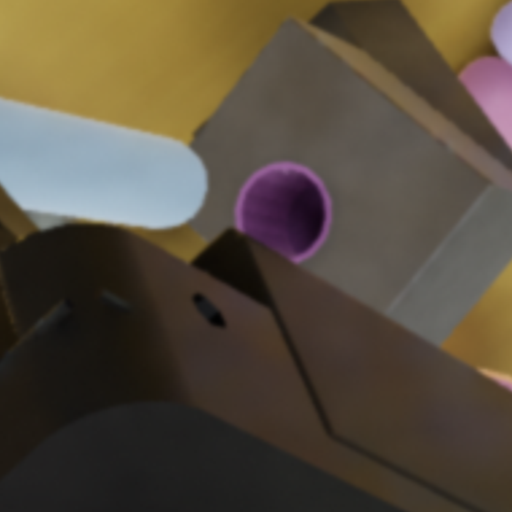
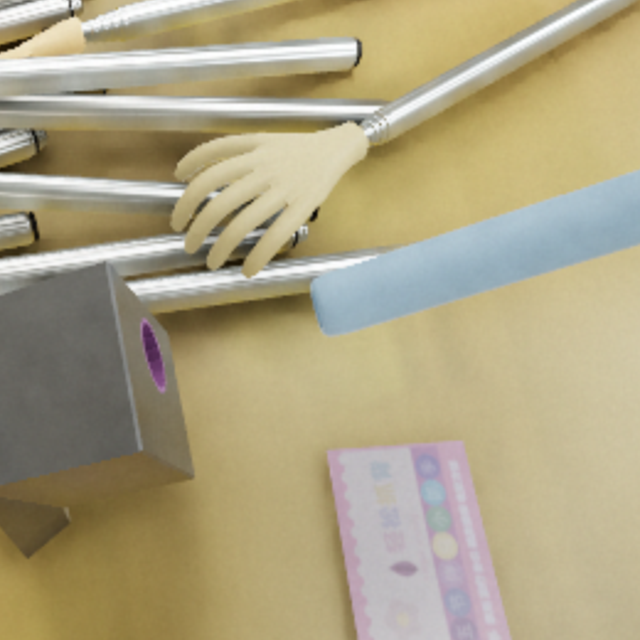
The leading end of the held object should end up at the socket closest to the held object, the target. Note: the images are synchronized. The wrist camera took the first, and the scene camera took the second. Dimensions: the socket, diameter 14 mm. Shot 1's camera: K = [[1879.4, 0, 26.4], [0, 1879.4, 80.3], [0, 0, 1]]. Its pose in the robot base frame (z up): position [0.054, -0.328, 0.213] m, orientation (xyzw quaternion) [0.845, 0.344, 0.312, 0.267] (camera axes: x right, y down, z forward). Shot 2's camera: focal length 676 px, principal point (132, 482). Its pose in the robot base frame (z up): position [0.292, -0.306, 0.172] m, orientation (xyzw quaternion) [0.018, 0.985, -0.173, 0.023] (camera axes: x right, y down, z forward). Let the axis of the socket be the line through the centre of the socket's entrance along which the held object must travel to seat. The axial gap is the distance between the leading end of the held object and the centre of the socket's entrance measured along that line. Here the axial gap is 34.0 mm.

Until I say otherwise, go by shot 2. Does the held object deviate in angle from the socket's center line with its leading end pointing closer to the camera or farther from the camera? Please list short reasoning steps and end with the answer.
Leading end at (316, 309)
50 mm back along its center line: (589, 223)
If it were straight, that would be at (598, 231)
The difference has a component of 6.8 px farther from the camera
At about 2.4 px/mm, that's 6.8 / 2.4 = 2.8 mm
Its tail end leans asin(2.8 / 50) = 3° that way, so its leading end points closer to the camera
So: closer
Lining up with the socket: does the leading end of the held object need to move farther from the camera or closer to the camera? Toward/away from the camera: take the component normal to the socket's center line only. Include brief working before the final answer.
Shot 2: leading end at (316, 309), socket at (153, 355)
Shot 1: leading end at (173, 185), socket at (282, 213)
Let g be the gap along the axis, d the offset away from shot 2's camera, and s the offset downward in shot 2
s ≈ -0.2 mm
In shot 2 it looks 33.8 mm out along the axis: 0.98 g + 0.2 d = 33.8
In shot 1 it looks 15.8 mm out along the axis: 0.4 g + 0.91 d - 0.1 s = 15.8
Solving: g = 34.0 mm, d = 2.4 mm
So: closer
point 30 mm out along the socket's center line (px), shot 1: (200, 192)
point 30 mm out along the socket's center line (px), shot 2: (297, 316)
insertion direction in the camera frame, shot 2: [-0.94, 0.21, 0.28]
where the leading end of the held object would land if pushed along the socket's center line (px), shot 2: (156, 354)
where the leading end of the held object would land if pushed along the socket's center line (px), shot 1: (268, 209)
